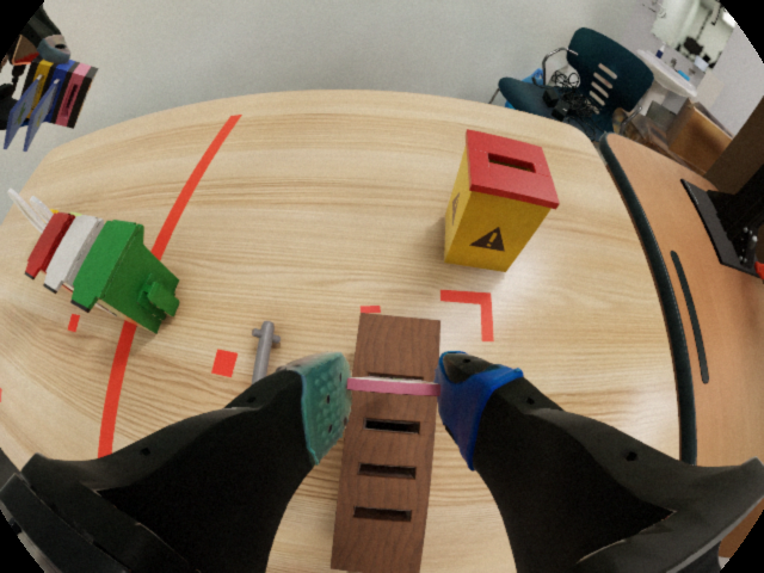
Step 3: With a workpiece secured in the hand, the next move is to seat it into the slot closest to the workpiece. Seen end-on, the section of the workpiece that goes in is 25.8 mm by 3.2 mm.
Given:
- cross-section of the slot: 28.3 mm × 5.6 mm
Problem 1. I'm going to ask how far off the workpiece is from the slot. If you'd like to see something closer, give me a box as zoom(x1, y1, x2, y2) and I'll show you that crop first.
zoom(310, 270, 470, 430)
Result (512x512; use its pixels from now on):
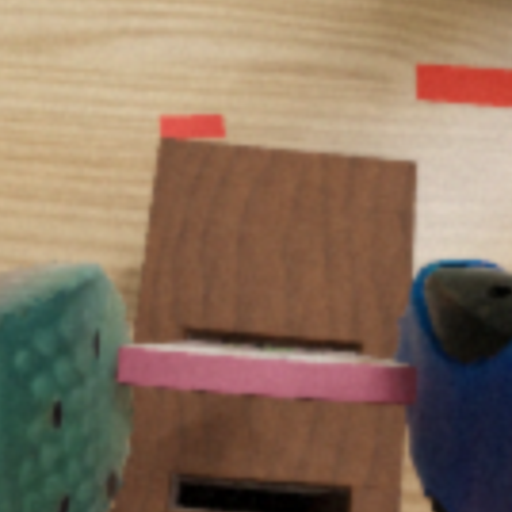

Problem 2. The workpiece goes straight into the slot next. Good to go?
No. Swing the workpiece's top 4° to the right and 10° toward the top of the picture, pivoting on its leading end. Then guide it straight in.

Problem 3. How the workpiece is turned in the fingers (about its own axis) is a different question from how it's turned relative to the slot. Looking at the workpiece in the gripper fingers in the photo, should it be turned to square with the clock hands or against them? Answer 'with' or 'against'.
against

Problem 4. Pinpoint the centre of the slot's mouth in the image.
x=271, y=356

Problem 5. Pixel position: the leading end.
x=270, y=356

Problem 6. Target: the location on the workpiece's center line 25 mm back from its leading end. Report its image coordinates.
x=269, y=360

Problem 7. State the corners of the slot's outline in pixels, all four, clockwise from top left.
x=186, y=328, x=360, y=344, x=357, y=382, x=181, y=366

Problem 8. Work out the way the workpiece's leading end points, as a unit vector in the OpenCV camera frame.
[0.05, 0.28, 0.96]

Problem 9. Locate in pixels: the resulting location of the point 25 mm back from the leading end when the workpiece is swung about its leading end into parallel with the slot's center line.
x=283, y=329

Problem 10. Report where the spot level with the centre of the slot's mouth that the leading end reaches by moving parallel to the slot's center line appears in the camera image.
x=269, y=358
